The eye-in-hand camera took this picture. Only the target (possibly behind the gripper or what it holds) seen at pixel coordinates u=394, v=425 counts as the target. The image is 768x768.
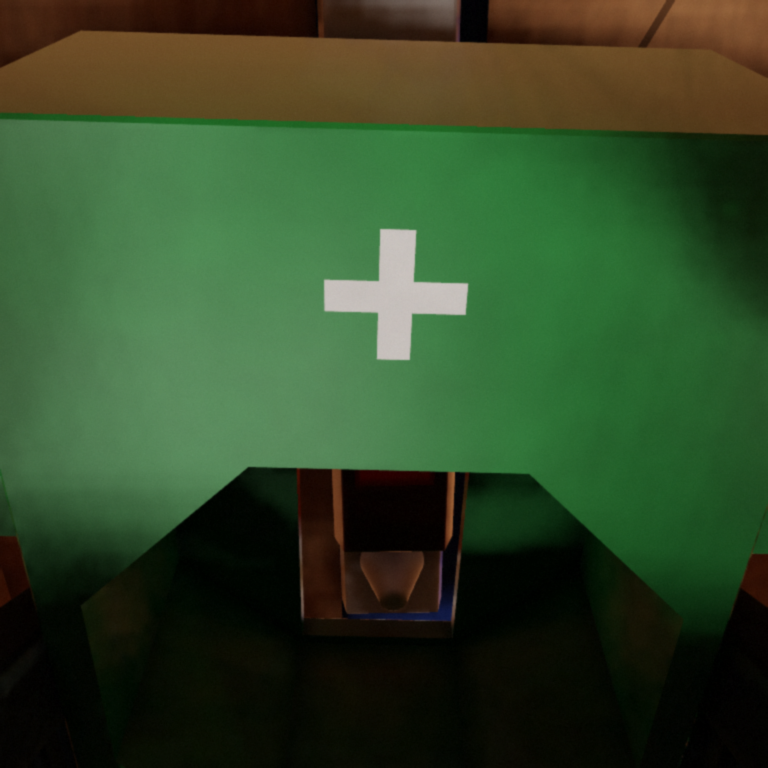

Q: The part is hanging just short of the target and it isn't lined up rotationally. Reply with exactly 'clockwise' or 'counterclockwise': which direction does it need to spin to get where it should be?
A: counterclockwise
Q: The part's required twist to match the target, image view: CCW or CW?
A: CCW
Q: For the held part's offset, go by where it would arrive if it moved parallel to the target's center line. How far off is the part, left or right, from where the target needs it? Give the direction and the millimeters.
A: 1.8 mm left
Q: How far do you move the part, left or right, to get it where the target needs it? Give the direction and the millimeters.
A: 1.8 mm right
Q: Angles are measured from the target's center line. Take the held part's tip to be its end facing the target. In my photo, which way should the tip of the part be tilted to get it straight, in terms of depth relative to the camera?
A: Away from the camera
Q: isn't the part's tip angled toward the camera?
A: yes
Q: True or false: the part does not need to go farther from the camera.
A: True
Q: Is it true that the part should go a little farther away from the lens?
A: No
